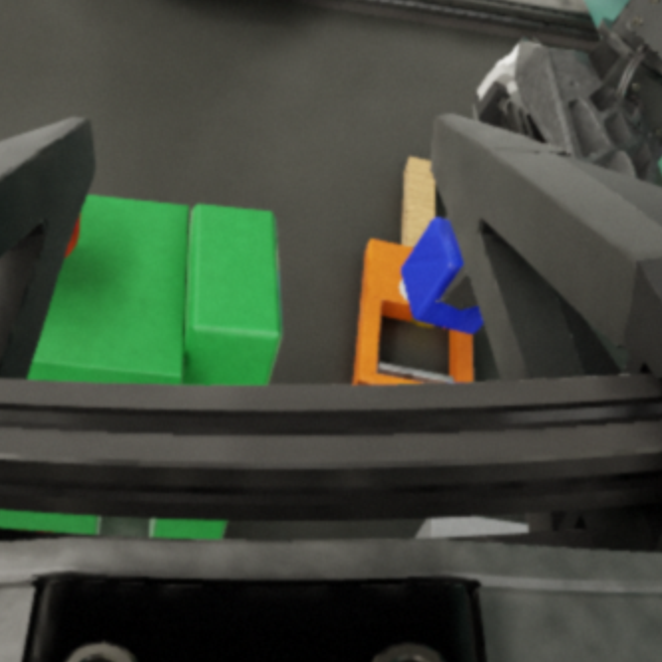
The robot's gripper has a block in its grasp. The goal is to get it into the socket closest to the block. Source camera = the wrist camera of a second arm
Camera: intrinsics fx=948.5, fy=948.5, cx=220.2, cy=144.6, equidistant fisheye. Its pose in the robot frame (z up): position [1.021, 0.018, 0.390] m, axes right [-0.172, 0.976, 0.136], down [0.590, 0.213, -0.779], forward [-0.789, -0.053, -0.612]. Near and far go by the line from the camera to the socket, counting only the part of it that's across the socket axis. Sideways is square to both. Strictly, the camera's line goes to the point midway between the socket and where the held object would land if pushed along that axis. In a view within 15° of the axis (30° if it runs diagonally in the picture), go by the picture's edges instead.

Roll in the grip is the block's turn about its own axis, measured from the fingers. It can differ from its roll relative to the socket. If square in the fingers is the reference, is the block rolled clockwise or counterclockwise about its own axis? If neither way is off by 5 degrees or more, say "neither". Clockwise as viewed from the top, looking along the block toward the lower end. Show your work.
Across its lower end, its midline runs from (404, 295) to (465, 311)
Square in the fingers, that would run from (404, 291) to (466, 316)
So it's rolled about 10° counterclockwise
Final answer: counterclockwise
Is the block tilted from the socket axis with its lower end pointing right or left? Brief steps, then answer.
Lower end at (435, 303)
20 mm back along its center line: (454, 276)
If it were straight, that would be at (446, 277)
The difference has a component of 6.8 px right
At about 1.93 px/mm, that's 6.8 / 1.93 = 3.5 mm
Its top leans asin(3.5 / 20) = 10° that way, so its lower end points left
Final answer: left
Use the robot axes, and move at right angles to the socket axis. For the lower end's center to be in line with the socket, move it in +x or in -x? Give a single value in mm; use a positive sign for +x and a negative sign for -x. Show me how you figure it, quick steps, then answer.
Move right ≈ -0.2 mm, along [0.28, 0.96, 0.00]
Move away from the camera ≈ -0.4 mm, along [-0.96, 0.28, 0.00]
x: -0.2 × 0.28 + -0.4 × -0.96 = 0.3 mm
Final answer: 0.3
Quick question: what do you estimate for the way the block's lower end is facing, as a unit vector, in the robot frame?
[0.13, -0.22, -0.97]
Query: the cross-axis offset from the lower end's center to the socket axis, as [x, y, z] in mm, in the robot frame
[0.4, -0.3, 0.0]
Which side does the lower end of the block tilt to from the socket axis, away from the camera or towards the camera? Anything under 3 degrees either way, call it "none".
towards
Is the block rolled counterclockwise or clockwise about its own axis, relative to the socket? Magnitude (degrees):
counterclockwise, 10 degrees
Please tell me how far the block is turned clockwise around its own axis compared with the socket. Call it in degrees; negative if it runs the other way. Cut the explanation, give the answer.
-10
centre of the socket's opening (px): (418, 342)
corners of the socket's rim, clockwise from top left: (381, 298), (457, 313), (457, 388), (376, 373)
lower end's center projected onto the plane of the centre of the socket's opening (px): (419, 341)
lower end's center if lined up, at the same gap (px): (435, 304)
